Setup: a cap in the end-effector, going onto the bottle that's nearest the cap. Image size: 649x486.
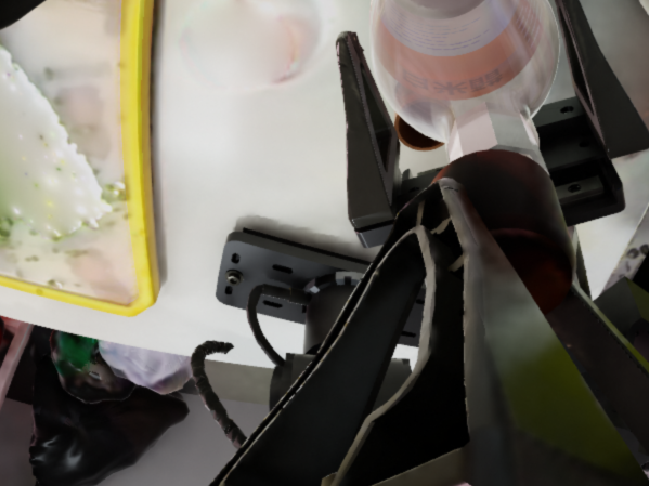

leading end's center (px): (491, 206)
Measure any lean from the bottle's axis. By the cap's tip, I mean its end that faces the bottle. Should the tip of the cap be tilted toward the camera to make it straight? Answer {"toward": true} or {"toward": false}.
{"toward": true}
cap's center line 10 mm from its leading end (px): (495, 236)
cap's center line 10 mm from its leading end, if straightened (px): (499, 238)
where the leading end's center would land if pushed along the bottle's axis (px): (481, 167)
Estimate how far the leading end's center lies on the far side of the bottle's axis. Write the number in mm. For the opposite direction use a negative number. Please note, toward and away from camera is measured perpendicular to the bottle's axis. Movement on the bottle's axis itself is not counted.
-6.3
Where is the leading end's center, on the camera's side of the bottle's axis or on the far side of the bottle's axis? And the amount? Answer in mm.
6.3 mm to the camera's side
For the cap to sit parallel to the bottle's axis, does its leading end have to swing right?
no
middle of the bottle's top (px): (503, 183)
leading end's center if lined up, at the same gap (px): (514, 223)
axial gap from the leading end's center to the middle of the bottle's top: 14.6 mm
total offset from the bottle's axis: 7.4 mm
